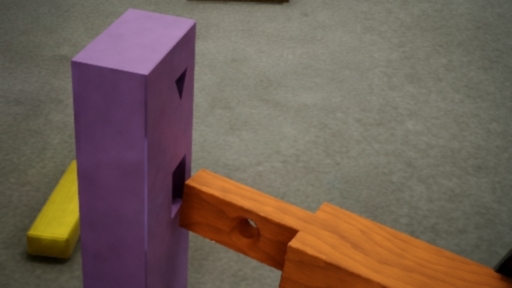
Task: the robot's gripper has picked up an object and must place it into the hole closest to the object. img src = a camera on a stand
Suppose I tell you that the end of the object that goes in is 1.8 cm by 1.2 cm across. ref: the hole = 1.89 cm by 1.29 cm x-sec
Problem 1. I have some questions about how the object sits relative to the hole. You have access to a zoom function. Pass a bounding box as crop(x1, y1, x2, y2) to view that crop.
crop(140, 58, 370, 288)
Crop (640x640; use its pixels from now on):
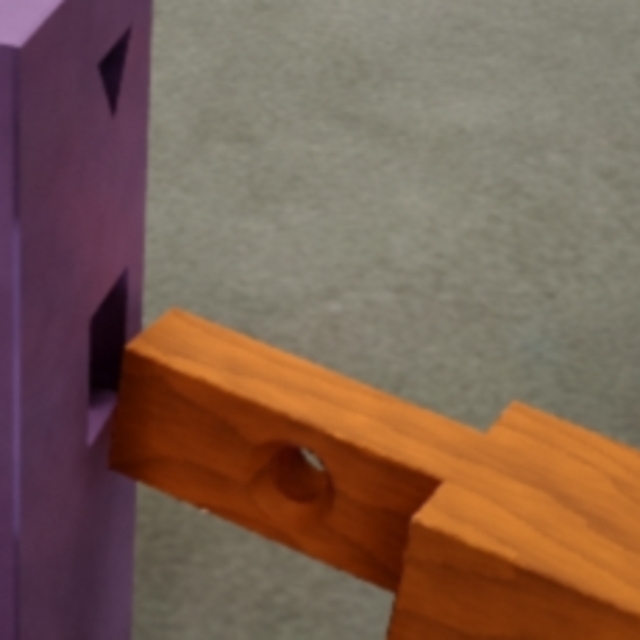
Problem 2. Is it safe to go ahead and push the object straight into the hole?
Not yet. Tilt the object's tail end 10° up in the image and 7° farther from the camera, pivoting on its leading end. Roll it 4° counterclockwise, as seen from its tail end. Shift the object 2.7 mm up in the image and 5.2 mm closer to the camera. Then slide it straight in.
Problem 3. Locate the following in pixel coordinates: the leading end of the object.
(139, 387)
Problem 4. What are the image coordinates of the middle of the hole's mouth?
(107, 356)
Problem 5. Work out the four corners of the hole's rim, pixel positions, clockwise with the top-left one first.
(127, 264), (124, 391), (87, 449), (90, 319)
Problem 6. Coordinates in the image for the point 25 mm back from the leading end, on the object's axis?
(320, 463)
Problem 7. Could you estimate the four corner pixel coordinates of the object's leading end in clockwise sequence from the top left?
(123, 345), (173, 305), (155, 425), (106, 469)
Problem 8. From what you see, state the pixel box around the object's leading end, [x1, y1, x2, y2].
[106, 305, 173, 469]
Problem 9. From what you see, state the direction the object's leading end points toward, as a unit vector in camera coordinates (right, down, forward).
[-0.88, -0.34, 0.32]
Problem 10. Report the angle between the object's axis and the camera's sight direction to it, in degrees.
68
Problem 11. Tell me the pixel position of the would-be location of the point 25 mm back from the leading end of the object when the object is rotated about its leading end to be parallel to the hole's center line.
(336, 430)
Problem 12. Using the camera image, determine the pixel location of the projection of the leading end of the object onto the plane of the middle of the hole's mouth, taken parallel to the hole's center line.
(114, 381)
